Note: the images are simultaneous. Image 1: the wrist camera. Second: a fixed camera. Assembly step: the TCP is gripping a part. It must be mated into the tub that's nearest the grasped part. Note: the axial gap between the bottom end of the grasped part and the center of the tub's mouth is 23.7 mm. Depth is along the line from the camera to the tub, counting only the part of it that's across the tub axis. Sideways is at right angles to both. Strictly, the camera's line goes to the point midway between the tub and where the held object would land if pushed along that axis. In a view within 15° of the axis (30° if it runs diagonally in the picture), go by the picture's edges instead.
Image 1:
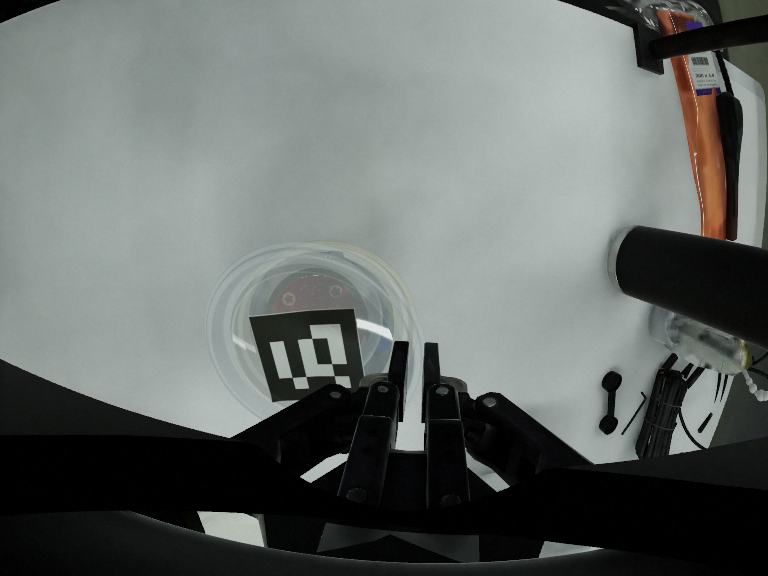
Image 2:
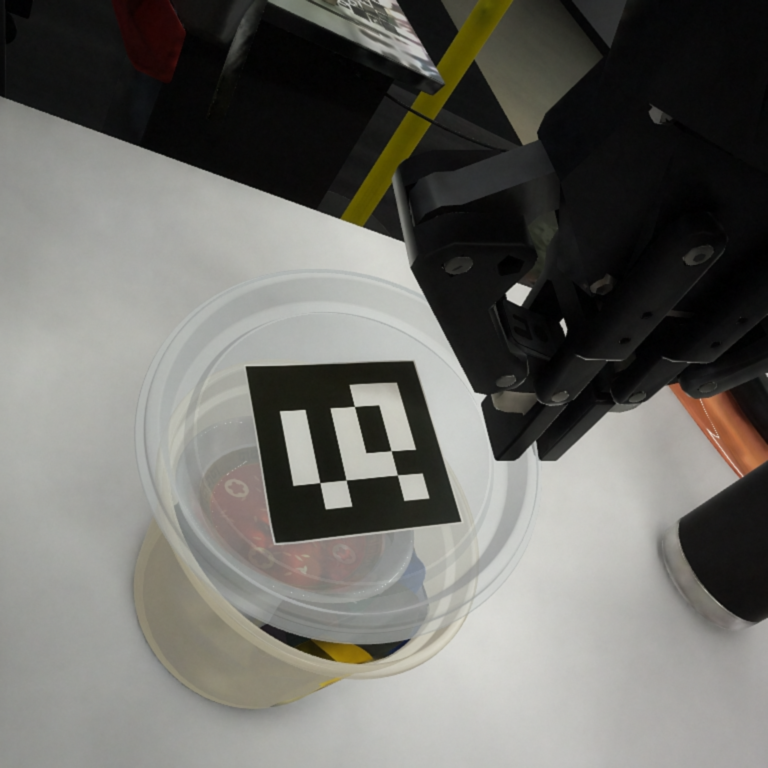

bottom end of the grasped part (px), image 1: (311, 348)
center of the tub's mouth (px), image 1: (325, 337)
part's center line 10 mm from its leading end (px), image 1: (307, 358)
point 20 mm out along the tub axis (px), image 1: (327, 351)
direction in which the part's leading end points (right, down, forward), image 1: [0.09, -0.39, 0.92]
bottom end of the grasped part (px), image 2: (347, 439)
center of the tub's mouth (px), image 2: (336, 494)
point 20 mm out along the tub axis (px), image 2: (367, 461)
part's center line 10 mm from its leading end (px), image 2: (355, 424)
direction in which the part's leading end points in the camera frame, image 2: [-0.28, 0.52, 0.81]
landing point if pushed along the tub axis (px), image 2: (311, 481)
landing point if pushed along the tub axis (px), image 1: (310, 332)
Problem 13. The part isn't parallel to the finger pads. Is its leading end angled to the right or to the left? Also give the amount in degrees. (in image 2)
left, 1°
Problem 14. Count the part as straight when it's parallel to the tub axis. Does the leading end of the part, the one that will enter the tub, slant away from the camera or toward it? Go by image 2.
away
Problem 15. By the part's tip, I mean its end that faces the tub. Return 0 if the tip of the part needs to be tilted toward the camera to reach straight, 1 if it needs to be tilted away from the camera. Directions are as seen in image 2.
0
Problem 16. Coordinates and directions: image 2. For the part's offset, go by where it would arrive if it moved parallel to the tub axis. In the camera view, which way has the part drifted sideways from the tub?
To the left
